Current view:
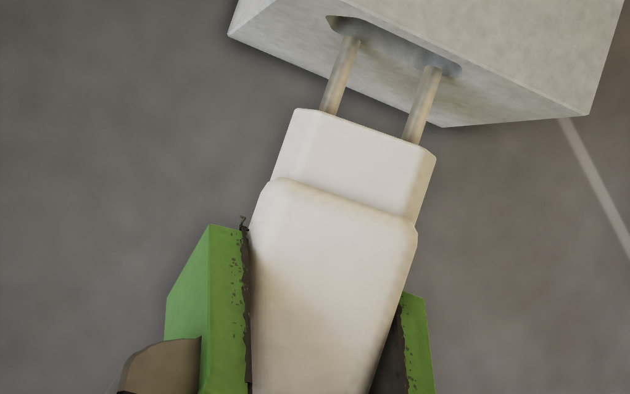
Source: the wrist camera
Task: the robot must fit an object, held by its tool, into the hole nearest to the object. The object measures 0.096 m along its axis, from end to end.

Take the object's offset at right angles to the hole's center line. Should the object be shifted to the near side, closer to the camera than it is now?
Yes
